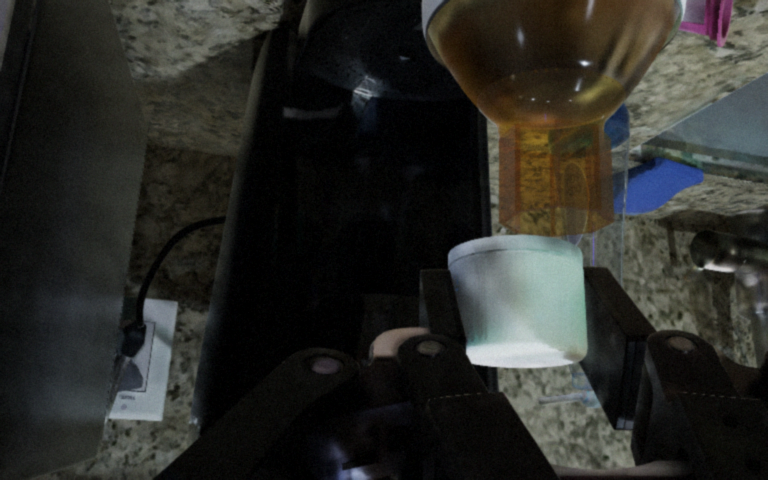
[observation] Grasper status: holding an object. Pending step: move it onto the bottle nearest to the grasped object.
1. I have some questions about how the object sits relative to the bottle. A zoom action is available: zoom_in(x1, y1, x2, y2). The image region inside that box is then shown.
zoom_in(360, 170, 670, 480)
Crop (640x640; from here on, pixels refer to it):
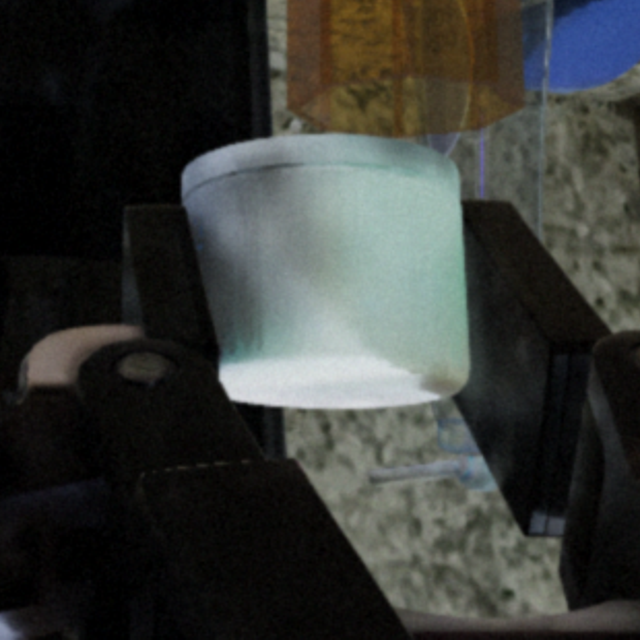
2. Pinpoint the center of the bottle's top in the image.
(403, 108)
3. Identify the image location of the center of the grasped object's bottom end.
(317, 176)
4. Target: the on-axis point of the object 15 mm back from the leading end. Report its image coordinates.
(319, 303)
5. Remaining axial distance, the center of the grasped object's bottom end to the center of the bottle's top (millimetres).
8.2 mm
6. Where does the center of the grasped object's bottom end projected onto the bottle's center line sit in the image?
(405, 176)
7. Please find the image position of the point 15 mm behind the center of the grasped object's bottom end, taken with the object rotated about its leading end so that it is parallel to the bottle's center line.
(317, 305)
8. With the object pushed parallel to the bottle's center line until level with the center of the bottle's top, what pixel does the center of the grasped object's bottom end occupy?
(317, 109)
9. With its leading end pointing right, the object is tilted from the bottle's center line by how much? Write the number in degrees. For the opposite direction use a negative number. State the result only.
-1
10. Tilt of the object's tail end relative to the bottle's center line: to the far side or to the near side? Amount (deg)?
4 degrees to the near side
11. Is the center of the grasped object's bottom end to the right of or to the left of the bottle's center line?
Left
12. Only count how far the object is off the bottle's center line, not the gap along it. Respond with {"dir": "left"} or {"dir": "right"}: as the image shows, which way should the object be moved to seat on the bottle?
{"dir": "right"}
